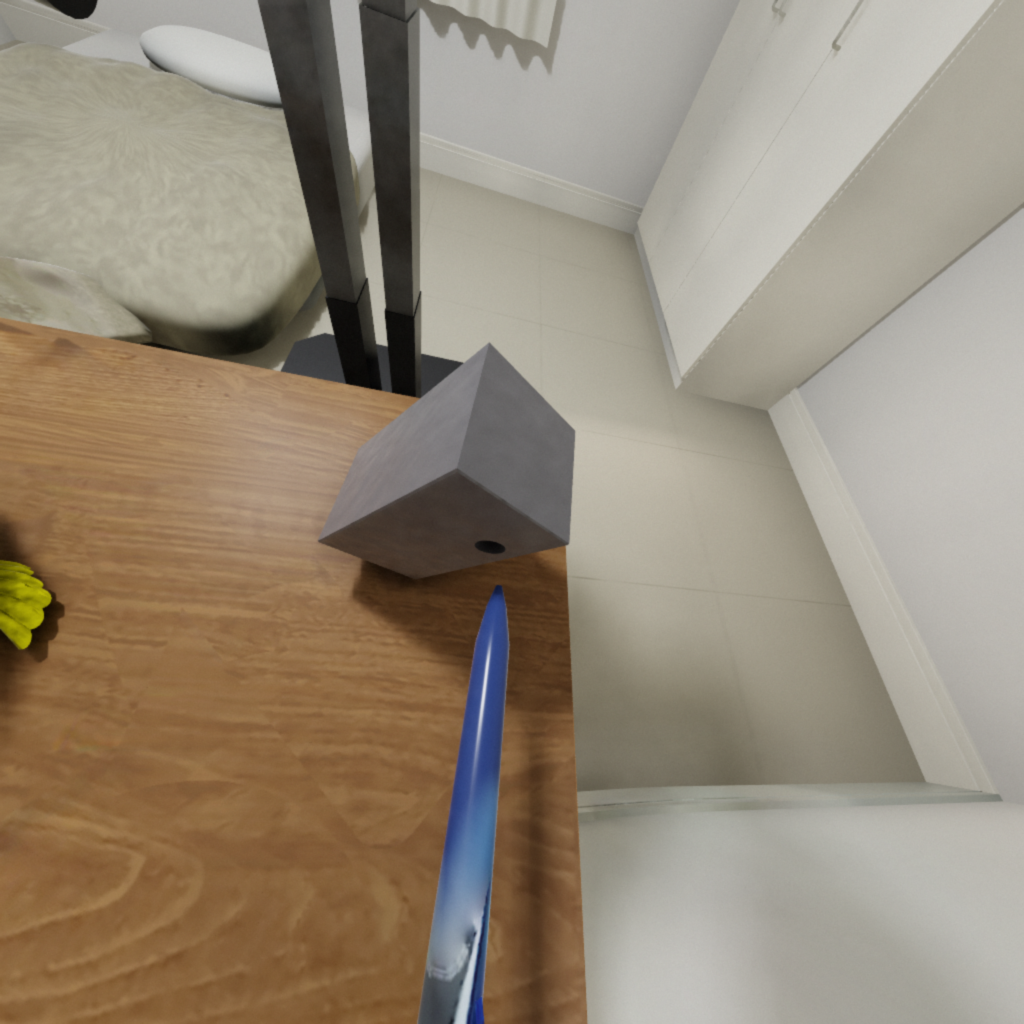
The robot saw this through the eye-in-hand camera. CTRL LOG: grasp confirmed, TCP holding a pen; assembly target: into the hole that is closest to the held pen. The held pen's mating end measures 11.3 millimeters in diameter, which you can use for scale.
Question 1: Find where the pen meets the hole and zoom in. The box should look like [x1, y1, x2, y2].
[390, 510, 620, 740]
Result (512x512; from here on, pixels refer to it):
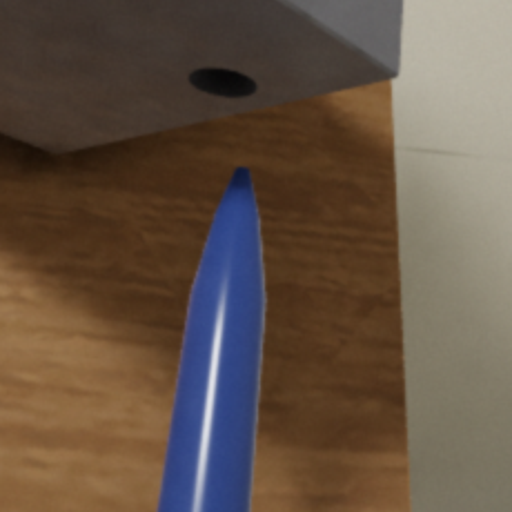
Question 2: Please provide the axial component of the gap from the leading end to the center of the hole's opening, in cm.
1.60 cm
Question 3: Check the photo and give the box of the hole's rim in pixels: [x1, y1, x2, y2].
[188, 67, 257, 97]
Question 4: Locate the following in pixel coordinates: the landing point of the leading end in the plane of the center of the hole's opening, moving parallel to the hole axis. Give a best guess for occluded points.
(256, 81)
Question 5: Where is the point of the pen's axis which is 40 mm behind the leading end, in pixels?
(211, 446)
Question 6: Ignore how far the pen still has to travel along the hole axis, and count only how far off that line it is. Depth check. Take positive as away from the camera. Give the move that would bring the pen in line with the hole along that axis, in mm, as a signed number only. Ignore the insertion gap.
+3.2
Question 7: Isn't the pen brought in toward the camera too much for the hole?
Yes
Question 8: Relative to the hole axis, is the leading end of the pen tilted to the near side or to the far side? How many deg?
far side, 11.3°
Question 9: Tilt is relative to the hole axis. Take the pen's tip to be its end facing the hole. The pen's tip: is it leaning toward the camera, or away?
away
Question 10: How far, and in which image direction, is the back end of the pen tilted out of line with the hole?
1.7° to the right
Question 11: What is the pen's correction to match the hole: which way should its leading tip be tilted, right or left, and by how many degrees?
Right, 1.7 degrees
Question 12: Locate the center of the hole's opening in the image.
(222, 83)
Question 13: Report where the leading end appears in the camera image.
(242, 170)
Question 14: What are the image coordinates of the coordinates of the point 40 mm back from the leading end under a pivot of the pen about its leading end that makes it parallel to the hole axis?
(199, 450)
